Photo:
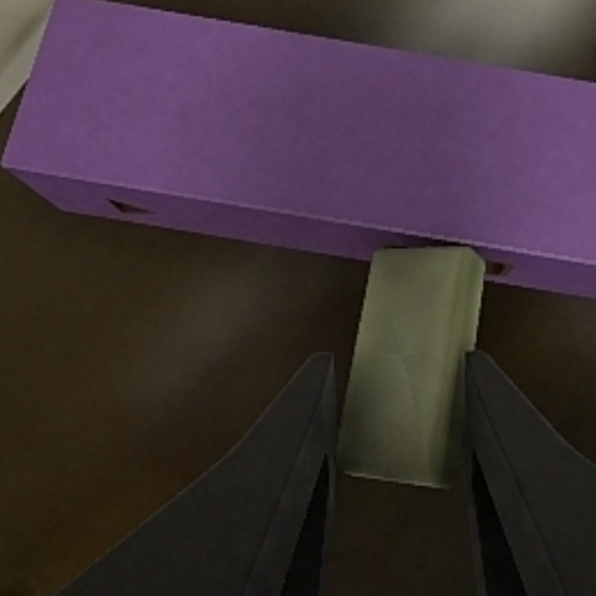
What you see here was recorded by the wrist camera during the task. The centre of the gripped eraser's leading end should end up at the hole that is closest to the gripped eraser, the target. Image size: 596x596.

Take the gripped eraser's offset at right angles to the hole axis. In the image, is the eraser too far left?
Yes
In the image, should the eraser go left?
No
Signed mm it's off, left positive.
3.1 mm
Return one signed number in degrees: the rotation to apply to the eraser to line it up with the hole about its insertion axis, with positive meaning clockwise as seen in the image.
31
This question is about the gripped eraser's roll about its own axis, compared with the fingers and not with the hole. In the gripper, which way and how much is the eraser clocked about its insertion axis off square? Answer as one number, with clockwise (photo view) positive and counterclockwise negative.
-28°
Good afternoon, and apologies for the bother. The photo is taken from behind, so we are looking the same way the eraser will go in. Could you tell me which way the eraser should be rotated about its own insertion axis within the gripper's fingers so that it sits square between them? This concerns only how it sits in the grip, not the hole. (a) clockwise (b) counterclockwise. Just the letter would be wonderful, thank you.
a
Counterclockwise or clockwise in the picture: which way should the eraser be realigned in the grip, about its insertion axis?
clockwise
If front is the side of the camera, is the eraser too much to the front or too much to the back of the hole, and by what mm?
Too much to the front, 9.1 mm.
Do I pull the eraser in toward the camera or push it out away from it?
Push it out away from the camera, 9.1 mm.
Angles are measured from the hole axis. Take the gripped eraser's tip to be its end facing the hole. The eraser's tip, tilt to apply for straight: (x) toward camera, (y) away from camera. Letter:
x
